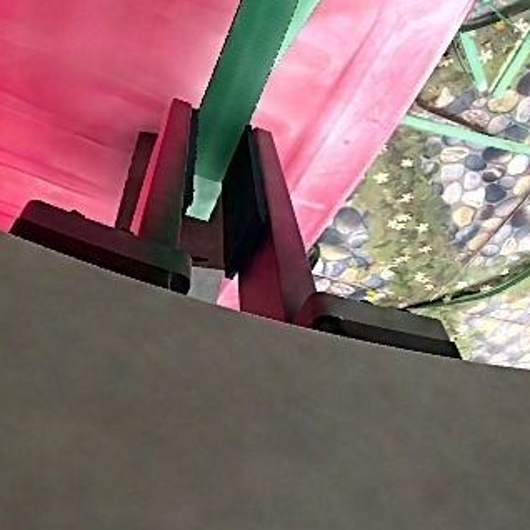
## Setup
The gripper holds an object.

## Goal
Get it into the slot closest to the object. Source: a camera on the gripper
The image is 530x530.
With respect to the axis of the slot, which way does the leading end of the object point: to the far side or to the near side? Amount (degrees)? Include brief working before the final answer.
If it were straight, the object would be seen about 45° from end-on
It's seen about 64° from end-on
Its rear end leans 64 - 45 = 19° to the far side, so its leading end points to the near side
Answer: Near side, 19 degrees
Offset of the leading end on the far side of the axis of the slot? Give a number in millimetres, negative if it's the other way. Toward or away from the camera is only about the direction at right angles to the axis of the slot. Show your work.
Leading end at [184, 213], slot at [184, 257]
Gap along the axis ≈ 25.6 mm
Pushed straight in, it lands at [177, 264]
Its miss has a component of 7.8 px to the near side
Scale that way ≈ 2.18 px/mm
Offset = 7.8 / 2.18 = 3.6 mm
Answer: -3.6
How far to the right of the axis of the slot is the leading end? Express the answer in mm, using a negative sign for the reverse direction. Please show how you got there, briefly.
Leading end at [184, 213], slot at [184, 257]
Gap along the axis ≈ 25.6 mm
Pushed straight in, it lands at [177, 264]
Its miss has a component of 6.4 px left
Scale that way ≈ 2.91 px/mm
Offset = 6.4 / 2.91 = 2.2 mm
Answer: -2.2
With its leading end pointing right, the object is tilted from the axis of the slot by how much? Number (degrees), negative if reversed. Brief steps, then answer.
Leading end at [184, 213]
50 mm back along its center line: [243, 68]
If it were straight, that would be at [203, 80]
The difference has a component of 39.9 px right
At about 3.61 px/mm, that's 39.9 / 3.61 = 11.1 mm
Its rear end leans asin(11.1 / 50) = 13° that way, so its leading end points left
Answer: -13
